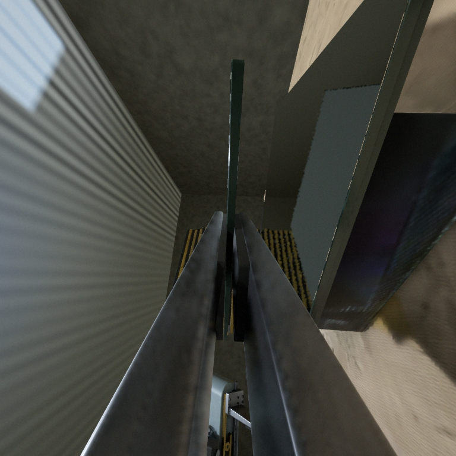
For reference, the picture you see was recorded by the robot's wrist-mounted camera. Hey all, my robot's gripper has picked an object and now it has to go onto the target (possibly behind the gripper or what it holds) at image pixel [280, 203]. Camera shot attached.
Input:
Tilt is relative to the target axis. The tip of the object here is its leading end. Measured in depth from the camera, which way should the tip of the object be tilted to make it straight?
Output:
Toward the camera
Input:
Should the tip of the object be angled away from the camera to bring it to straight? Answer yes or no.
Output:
no
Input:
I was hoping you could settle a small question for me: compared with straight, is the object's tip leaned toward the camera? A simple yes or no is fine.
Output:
No
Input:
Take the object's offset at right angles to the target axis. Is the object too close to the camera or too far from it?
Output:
Too far
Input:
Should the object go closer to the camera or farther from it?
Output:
Closer
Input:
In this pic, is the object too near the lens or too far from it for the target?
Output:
Too far
